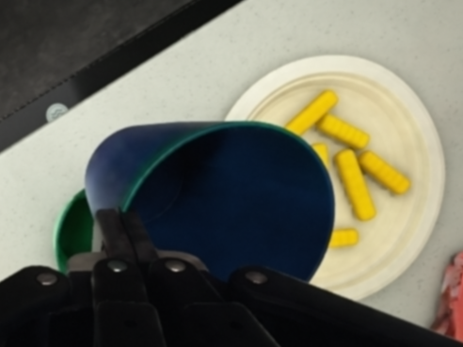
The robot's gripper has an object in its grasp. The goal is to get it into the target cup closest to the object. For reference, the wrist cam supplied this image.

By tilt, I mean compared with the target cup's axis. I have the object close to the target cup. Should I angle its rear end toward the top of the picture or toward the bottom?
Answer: Top
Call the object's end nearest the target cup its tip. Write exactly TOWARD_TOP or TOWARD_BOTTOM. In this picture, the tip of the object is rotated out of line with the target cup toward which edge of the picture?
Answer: TOWARD_TOP
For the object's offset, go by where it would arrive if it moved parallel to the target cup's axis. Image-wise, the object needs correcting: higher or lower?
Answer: Lower
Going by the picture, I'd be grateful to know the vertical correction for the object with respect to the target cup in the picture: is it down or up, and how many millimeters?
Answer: Down, 35 mm
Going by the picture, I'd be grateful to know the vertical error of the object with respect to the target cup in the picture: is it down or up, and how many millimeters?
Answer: Up, 35 mm
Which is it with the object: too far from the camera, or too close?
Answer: Too close to the camera, 11 mm.
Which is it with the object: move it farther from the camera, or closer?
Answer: Move it farther from the camera, 11 mm.
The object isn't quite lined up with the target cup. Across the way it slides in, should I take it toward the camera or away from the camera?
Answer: away
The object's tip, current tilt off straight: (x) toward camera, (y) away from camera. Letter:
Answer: x
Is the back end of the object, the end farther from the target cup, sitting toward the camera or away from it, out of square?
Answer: Away from it
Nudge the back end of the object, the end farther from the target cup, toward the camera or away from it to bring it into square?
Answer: Toward the camera
